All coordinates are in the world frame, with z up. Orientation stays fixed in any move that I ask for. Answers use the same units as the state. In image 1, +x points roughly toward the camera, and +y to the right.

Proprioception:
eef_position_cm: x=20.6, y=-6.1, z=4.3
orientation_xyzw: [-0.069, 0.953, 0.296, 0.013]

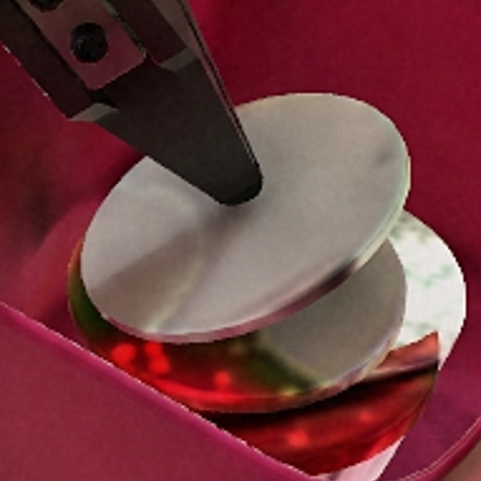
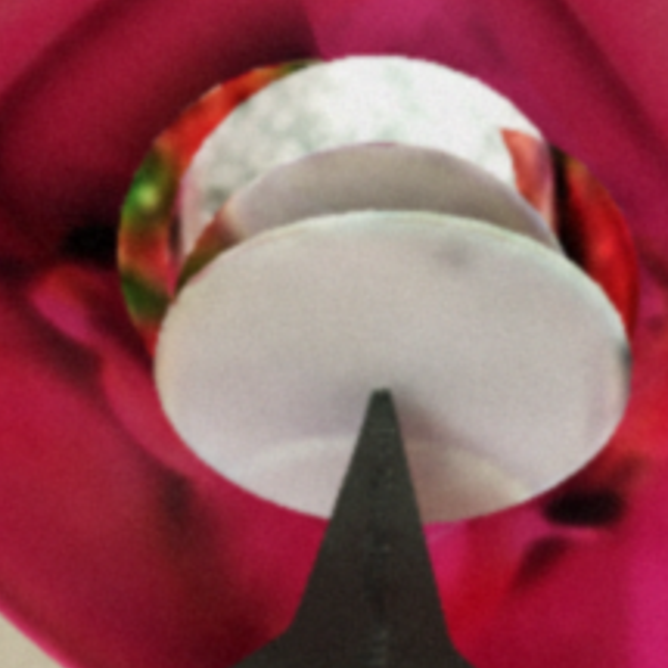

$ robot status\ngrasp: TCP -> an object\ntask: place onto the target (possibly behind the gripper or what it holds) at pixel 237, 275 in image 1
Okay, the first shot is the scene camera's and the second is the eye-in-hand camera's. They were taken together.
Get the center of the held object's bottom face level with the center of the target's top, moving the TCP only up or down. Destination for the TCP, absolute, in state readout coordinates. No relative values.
x=20.6, y=-6.1, z=3.1
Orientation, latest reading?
[-0.069, 0.953, 0.296, 0.013]
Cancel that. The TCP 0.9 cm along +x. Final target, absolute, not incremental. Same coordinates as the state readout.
x=21.5, y=-6.1, z=4.3
